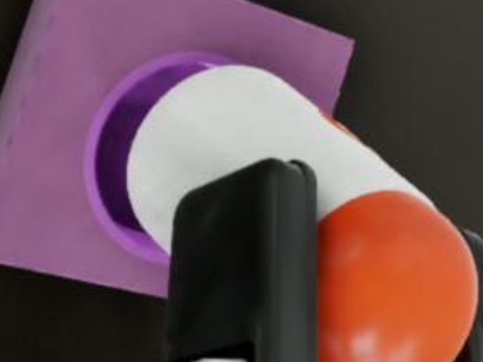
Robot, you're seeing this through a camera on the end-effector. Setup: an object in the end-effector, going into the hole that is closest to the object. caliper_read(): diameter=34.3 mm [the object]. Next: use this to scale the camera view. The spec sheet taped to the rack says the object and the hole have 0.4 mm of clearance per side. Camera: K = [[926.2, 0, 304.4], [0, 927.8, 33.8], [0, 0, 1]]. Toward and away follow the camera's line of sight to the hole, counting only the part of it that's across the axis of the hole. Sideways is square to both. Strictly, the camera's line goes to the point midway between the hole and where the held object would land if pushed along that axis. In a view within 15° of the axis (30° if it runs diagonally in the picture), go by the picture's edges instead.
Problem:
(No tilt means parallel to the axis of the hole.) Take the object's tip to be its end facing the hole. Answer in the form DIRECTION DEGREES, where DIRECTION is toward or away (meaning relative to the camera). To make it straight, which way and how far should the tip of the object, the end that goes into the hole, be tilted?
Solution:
away 12.8

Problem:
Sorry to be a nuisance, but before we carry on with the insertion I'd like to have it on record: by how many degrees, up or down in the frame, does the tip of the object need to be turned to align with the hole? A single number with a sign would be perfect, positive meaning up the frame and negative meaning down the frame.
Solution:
-8.9°

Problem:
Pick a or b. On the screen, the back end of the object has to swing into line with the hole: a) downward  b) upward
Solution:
b

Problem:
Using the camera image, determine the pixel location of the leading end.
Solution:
[216, 155]

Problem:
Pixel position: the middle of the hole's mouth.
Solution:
[191, 158]

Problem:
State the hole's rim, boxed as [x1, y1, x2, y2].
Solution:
[94, 62, 279, 254]

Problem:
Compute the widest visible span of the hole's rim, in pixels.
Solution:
196 px

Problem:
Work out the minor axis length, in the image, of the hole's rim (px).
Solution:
180 px

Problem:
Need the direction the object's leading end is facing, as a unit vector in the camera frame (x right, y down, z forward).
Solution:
[-0.51, -0.28, 0.81]

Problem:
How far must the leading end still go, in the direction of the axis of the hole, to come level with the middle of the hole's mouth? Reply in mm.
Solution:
9.0 mm

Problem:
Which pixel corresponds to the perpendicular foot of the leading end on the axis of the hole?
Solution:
[207, 167]

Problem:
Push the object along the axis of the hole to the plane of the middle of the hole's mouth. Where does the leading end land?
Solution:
[200, 147]
